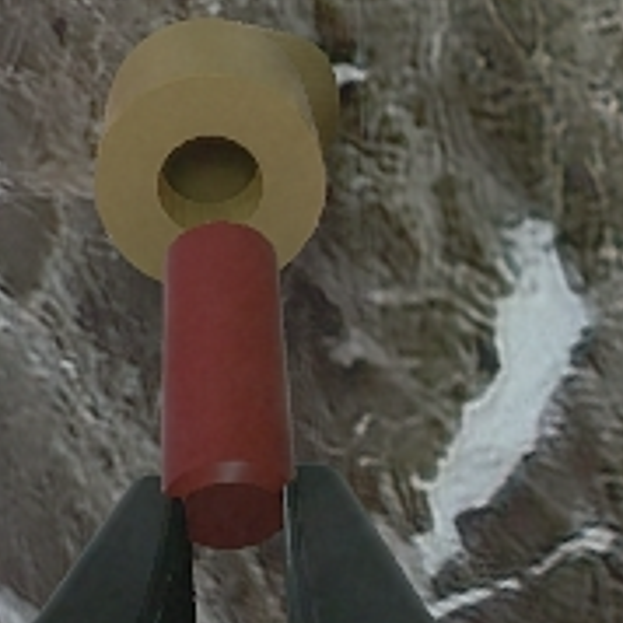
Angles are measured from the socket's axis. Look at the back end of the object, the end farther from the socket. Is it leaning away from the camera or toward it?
Away
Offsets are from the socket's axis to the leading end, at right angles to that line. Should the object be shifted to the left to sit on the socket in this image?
Yes
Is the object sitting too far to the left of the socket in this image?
No
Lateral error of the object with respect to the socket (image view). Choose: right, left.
Right
